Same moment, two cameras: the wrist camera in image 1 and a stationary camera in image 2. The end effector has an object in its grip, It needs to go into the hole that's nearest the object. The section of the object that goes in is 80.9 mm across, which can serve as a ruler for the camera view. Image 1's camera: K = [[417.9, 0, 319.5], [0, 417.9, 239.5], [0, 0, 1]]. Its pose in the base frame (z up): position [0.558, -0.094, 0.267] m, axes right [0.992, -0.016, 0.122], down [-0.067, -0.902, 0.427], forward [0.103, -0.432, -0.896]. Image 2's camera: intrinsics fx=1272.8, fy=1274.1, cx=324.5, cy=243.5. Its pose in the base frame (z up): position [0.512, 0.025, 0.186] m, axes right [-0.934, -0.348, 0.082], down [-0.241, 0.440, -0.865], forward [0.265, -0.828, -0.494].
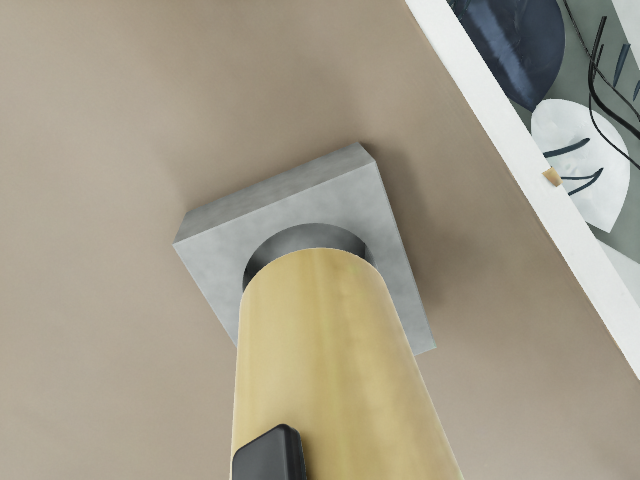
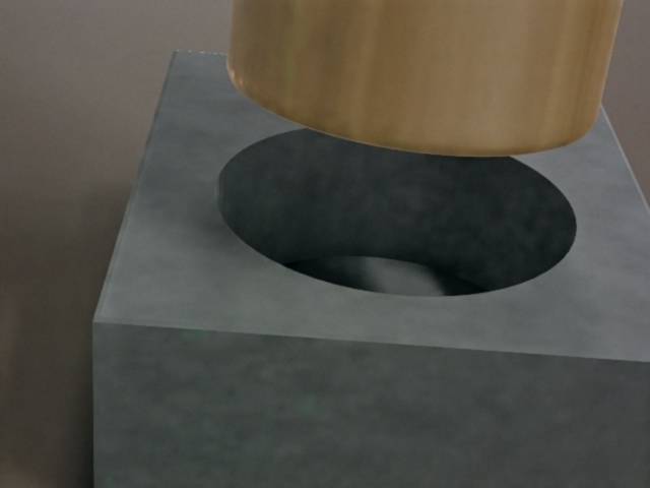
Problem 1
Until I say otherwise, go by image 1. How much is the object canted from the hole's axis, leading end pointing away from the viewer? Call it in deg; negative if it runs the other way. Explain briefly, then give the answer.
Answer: Leading end at [315, 307]
50 mm back along its center line: [327, 381]
If it were straight, that would be at [328, 372]
The difference has a component of 9.8 px away from the viewer
At about 1.7 px/mm, that's 9.8 / 1.7 = 5.8 mm
Its back end leans asin(5.8 / 50) = 7° that way, so its leading end points toward the viewer
So: -7

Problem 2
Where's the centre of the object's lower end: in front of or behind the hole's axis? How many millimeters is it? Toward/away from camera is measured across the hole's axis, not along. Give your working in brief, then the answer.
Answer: Image 1: leading end at [315, 307], hole at [312, 286]
Image 2: leading end at [408, 96], hole at [395, 199]
Let g be the gap along the axis, d the offset away from image 1's camera, and s the offset to the right in image 1
s ≈ -0.5 mm
In image 1 it looks 11.5 mm out along the axis: 0.53 g + 0.85 d = 11.5
In image 2 it looks 22.8 mm out along the axis: 0.89 g + 0.46 d + 0.05 s = 22.8
Solving: g = 27.5 mm, d = -3.6 mm
So: in front, 3.6 mm

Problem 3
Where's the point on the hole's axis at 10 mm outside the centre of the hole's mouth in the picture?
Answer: [313, 295]

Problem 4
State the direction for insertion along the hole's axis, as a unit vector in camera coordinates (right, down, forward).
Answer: [-0.12, -0.43, 0.90]

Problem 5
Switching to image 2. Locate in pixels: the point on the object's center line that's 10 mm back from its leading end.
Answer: [415, 51]

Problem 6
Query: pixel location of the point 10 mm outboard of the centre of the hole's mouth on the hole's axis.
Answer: [400, 160]

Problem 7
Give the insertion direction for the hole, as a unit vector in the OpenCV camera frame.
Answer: [-0.08, 0.87, 0.49]

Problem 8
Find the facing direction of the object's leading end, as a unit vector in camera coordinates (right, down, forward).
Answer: [-0.12, 0.91, 0.40]

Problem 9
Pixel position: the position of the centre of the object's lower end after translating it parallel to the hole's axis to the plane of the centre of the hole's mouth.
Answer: [394, 207]

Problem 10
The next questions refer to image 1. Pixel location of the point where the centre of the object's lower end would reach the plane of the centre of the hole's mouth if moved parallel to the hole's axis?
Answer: [310, 281]

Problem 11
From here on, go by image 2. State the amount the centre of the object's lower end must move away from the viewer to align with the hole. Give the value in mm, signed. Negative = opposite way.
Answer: 3.9
